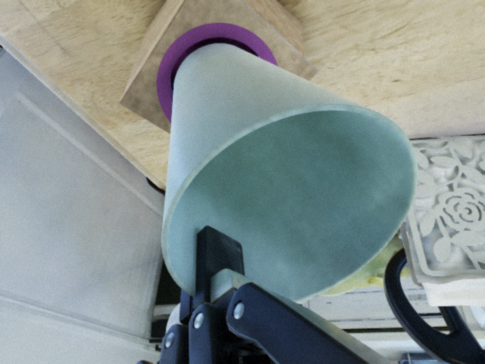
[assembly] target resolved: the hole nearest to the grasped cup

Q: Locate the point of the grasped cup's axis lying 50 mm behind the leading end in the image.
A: (238, 124)
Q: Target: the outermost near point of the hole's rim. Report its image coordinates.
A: (207, 38)
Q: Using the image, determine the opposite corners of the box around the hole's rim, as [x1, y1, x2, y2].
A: [169, 37, 268, 134]
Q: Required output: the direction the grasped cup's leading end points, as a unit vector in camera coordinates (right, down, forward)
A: [-0.27, -0.58, 0.77]
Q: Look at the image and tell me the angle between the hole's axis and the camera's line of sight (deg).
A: 20.2 degrees
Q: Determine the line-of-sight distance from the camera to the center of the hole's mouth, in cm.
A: 22.6 cm
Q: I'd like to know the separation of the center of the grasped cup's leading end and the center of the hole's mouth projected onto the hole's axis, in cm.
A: 0.52 cm
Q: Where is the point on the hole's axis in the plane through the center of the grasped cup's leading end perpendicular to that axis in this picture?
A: (220, 93)
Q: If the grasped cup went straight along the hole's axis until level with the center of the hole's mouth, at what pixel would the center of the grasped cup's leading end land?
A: (217, 85)
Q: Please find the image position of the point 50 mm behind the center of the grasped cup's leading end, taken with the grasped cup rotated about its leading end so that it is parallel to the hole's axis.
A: (225, 122)
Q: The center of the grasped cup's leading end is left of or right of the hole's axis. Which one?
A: Left
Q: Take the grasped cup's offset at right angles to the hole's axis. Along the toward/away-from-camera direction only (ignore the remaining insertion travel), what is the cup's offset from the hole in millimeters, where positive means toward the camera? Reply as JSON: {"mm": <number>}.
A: {"mm": 3.1}
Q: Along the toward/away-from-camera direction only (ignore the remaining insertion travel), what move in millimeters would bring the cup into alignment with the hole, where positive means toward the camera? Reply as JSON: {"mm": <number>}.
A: {"mm": -3.1}
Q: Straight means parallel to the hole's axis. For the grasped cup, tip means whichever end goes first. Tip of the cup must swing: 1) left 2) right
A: 2
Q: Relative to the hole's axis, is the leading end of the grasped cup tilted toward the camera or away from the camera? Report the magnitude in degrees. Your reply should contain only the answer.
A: Toward, 3.2 degrees
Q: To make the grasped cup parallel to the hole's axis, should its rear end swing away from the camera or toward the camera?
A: Toward
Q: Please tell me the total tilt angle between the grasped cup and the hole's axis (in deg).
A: 7.6 degrees
